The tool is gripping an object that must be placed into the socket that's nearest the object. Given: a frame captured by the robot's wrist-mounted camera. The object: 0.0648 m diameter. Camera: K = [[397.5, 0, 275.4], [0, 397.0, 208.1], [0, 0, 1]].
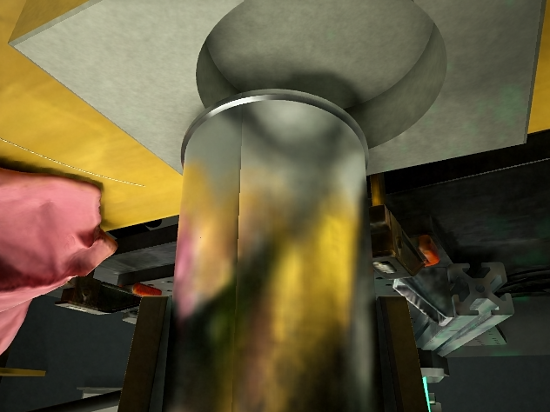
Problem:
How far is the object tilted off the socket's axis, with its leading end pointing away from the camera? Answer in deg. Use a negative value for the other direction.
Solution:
9

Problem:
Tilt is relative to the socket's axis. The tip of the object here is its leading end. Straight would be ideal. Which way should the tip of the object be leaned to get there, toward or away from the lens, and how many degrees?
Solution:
Toward the lens, 9°

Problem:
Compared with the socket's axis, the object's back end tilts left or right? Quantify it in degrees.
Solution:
1° right

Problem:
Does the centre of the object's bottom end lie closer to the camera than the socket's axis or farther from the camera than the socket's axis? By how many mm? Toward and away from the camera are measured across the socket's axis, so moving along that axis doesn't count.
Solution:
29.3 mm farther

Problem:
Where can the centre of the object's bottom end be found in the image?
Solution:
(274, 164)

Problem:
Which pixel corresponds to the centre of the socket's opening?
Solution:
(317, 92)

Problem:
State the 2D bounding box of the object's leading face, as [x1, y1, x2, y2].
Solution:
[181, 89, 367, 215]

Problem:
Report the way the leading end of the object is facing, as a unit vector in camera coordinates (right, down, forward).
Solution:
[0.01, -0.82, 0.58]

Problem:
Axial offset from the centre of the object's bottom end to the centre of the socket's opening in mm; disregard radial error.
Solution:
6.1 mm

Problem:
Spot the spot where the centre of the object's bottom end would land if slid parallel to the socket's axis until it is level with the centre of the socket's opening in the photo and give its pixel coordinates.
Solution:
(275, 149)

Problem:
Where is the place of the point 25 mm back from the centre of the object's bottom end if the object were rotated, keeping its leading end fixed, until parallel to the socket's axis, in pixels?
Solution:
(272, 229)
